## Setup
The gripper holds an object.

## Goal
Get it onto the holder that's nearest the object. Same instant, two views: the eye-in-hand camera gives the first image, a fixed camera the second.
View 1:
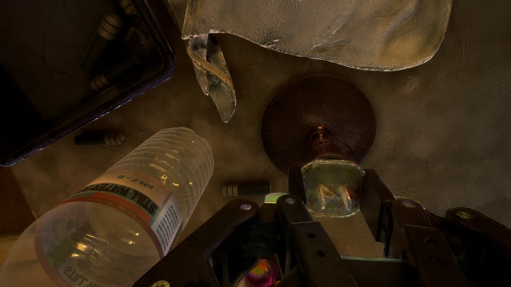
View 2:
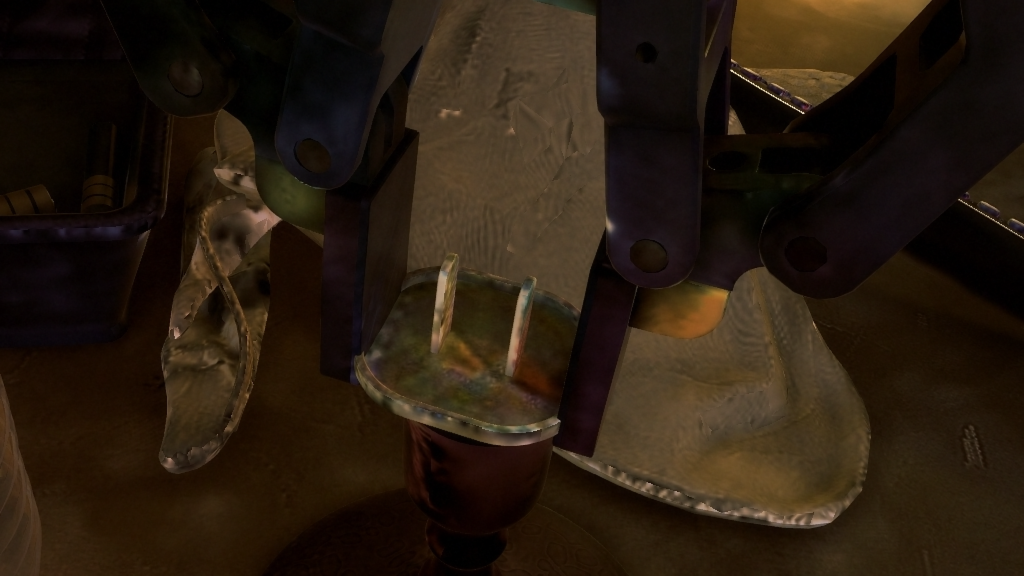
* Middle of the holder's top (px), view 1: [331, 178]
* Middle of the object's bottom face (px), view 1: [330, 187]
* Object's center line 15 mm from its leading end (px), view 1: [335, 201]
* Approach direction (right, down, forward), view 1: [0.09, -0.34, 0.94]
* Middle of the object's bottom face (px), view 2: [476, 357]
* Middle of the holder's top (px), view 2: [485, 379]
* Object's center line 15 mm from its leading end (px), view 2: [486, 289]
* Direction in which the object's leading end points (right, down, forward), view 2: [-0.12, 0.74, 0.66]
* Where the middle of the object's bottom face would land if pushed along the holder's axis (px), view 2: [472, 385]
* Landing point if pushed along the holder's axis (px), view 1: [328, 182]
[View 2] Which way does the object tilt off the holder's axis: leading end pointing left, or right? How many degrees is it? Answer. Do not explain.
Left, 1 degree
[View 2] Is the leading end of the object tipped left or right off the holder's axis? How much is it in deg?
Left, 1 degree
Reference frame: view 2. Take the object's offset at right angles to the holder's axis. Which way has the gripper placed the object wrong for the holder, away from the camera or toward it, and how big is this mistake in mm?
Toward the camera, 1.8 mm.
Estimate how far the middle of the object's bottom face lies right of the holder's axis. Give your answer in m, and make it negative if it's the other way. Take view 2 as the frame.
-0.0019
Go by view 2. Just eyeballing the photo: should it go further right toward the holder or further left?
It should go further right.
